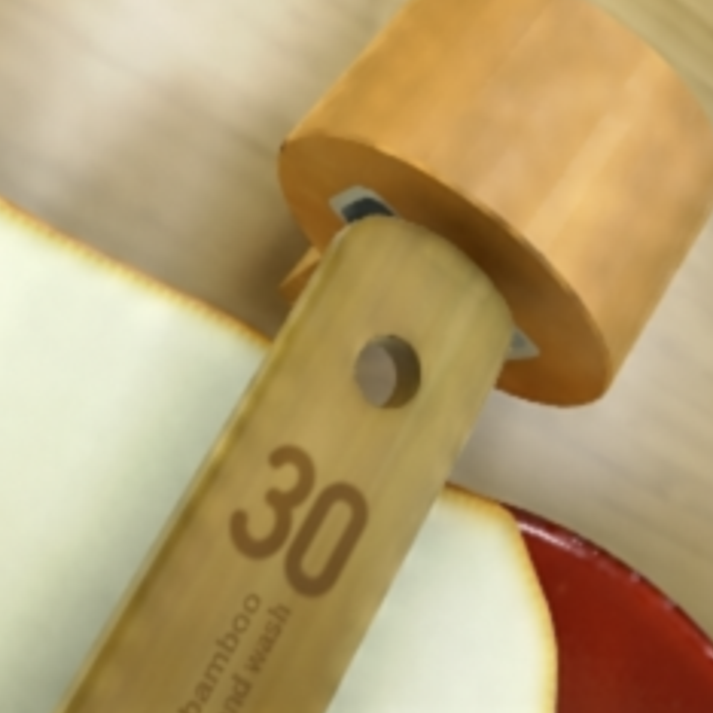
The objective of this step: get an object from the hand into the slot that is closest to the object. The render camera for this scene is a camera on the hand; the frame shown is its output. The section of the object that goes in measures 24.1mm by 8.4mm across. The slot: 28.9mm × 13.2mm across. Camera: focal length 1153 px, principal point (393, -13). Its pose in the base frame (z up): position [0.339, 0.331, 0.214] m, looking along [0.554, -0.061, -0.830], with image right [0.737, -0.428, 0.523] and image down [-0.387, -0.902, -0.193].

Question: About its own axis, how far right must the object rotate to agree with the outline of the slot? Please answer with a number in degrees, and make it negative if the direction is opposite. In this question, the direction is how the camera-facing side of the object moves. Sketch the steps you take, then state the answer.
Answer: Across its leading end, its midline runs from (394, 211) to (496, 285)
Matched to the slot, that would run from (396, 210) to (494, 285)
So it's rolled about 4° left
Answer: 4
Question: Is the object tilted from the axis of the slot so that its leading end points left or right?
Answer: left
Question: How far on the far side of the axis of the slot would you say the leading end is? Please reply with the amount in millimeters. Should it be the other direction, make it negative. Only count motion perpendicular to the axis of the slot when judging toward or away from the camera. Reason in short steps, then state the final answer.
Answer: Leading end at (445, 248), slot at (431, 276)
Gap along the axis ≈ 2.2 mm
Pushed straight in, it lands at (455, 234)
Its miss has a component of 47.8 px to the near side
Scale that way ≈ 2.97 px/mm
Offset = 47.8 / 2.97 = 16.1 mm
Answer: -16.1
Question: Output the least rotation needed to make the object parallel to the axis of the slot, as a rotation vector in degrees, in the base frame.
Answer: [0, 0, -7]
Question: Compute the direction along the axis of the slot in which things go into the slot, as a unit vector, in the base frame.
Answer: [0.95, 0.30, 0.00]
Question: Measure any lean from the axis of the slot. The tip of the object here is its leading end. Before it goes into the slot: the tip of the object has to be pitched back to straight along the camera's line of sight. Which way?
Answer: Away from the lens
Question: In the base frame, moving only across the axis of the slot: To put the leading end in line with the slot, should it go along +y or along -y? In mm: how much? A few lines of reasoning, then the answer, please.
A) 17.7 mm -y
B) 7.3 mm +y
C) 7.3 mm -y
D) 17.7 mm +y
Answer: Move right ≈ 0.6 mm, along [0.27, -0.85, 0.44]
Move to the far side ≈ 16.1 mm, along [0.13, -0.42, -0.90]
y: 0.6 × -0.85 + 16.1 × -0.42 = -7.3 mm
Answer: C
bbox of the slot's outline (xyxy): [336, 193, 532, 351]
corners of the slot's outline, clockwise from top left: (336, 210), (372, 193), (532, 345), (485, 351)
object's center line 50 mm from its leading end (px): (207, 660)
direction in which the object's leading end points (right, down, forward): [0.50, -0.72, 0.48]
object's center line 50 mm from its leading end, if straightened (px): (167, 628)
